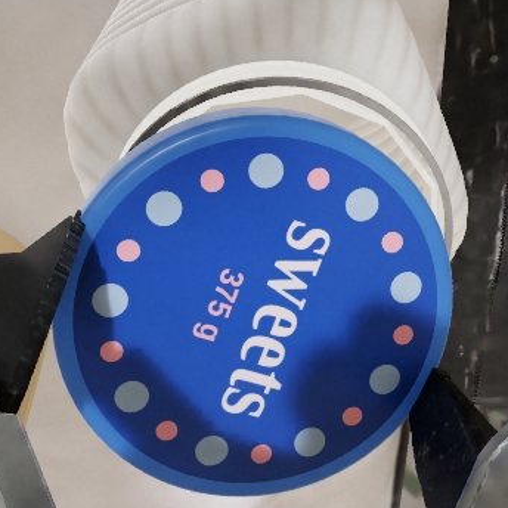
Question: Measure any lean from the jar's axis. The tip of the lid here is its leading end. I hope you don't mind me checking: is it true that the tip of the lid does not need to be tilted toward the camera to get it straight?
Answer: No

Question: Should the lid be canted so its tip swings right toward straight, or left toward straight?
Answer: Right

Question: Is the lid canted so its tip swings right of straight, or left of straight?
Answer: Left

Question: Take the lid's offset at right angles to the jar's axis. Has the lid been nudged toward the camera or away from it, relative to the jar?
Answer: Away from it

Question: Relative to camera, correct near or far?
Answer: Near

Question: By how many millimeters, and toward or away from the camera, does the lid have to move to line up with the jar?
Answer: 5.6 mm toward the camera.

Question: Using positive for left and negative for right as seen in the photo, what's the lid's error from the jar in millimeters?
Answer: +6.0 mm
